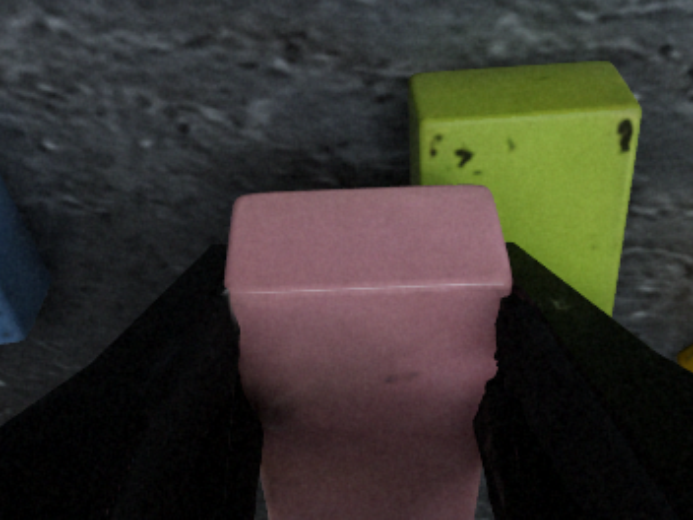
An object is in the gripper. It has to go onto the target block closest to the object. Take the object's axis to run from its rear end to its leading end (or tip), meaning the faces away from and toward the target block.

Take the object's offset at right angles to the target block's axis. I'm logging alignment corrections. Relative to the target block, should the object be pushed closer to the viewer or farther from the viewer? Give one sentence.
It should be pushed farther from the viewer.
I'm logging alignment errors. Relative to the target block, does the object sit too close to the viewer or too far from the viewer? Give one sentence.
It sits too close to the viewer.
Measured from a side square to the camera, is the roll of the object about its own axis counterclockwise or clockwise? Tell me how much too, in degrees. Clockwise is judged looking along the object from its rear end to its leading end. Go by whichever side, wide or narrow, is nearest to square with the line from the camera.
clockwise, 1°
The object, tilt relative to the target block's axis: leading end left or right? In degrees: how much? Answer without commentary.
right, 1°
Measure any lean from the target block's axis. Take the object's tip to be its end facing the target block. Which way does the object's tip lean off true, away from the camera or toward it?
Toward
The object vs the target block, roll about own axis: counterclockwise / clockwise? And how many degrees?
clockwise, 2°
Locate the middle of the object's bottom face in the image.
(366, 344)
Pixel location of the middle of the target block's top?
(521, 289)
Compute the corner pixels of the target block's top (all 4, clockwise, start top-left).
(417, 121), (647, 105), (600, 418), (424, 429)
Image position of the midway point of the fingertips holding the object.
(365, 292)
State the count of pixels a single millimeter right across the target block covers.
6.7
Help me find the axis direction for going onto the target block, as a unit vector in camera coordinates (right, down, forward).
[-0.02, -0.52, 0.85]
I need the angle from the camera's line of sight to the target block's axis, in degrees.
44°
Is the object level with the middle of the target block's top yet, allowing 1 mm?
no
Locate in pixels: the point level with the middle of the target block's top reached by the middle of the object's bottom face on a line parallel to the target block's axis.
(362, 289)
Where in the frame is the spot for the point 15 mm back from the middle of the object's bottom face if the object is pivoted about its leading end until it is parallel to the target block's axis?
(371, 434)
